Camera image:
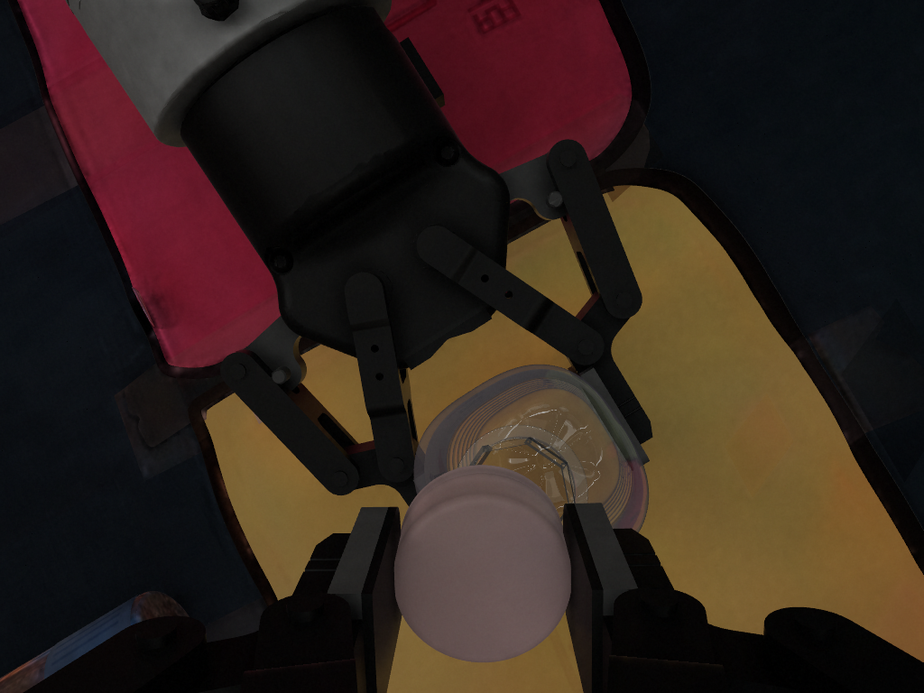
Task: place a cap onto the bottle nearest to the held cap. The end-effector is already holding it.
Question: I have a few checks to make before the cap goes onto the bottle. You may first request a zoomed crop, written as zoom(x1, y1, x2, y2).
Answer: zoom(330, 363, 660, 693)
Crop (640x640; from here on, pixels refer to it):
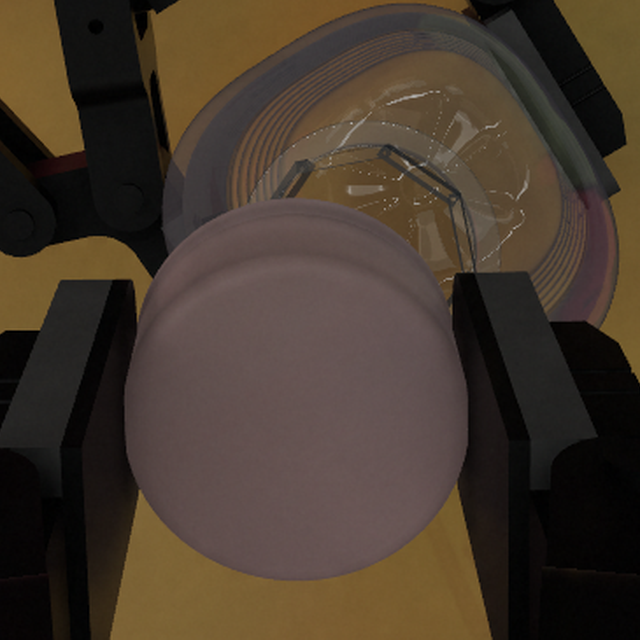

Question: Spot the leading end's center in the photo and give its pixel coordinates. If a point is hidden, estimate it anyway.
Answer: (294, 349)

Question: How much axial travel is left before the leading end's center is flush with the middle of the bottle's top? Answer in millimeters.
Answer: Can't tell exactly when looking along the axis: roughly 5 to 24 mm. A side view would help.

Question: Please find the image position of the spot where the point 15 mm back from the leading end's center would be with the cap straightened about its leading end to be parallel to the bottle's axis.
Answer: (275, 371)

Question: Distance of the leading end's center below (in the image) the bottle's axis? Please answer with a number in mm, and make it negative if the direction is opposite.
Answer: 7

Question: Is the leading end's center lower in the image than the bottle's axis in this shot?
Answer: Yes

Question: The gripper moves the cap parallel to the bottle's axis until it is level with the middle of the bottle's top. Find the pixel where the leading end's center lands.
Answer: (315, 326)

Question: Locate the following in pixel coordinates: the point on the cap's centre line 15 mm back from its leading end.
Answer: (295, 417)

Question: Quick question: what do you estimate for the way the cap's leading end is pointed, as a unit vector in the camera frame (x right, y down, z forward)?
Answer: [0.02, -0.18, 0.98]

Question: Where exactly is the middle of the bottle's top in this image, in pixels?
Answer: (360, 261)

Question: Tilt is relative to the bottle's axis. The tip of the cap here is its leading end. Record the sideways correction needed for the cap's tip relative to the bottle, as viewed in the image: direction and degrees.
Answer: Right, 6.6°

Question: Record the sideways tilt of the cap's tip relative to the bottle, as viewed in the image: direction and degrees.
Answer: Left, 6.6°

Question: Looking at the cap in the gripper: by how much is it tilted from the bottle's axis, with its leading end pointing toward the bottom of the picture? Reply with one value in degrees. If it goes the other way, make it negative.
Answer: -16.0

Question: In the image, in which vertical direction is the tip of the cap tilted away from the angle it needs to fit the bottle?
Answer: Up

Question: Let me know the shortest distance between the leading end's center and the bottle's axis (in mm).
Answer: 9 mm
